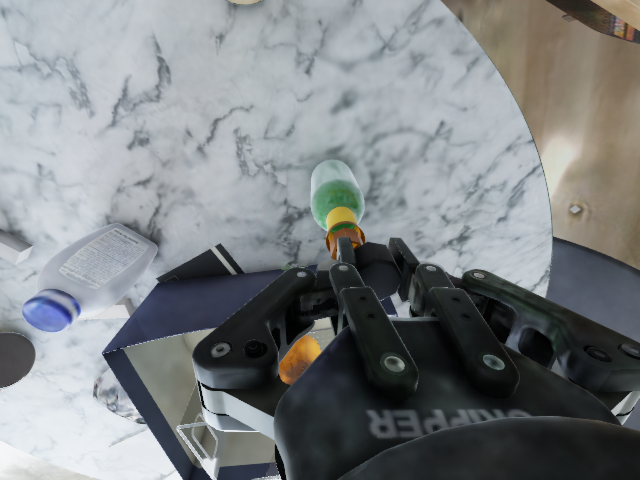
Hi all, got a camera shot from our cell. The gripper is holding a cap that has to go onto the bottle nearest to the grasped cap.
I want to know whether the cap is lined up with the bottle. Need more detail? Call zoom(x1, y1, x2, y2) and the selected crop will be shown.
zoom(290, 200, 420, 330)
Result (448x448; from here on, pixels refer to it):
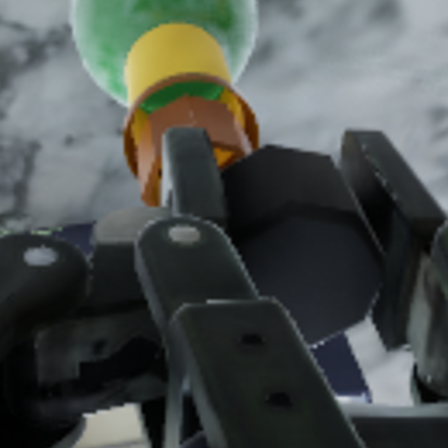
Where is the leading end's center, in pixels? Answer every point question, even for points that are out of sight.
(275, 210)
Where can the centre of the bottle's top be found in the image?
(202, 190)
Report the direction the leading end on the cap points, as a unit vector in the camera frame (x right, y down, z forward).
[-0.02, -0.44, 0.90]
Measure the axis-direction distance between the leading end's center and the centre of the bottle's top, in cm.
1.2
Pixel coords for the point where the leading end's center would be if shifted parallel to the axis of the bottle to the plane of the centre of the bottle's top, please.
(262, 174)
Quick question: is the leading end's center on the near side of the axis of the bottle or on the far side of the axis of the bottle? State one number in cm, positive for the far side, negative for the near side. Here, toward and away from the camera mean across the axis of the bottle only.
0.0
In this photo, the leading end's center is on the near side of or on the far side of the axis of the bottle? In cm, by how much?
0.0 cm
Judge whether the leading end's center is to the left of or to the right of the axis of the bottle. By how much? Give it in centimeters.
1.1 cm right
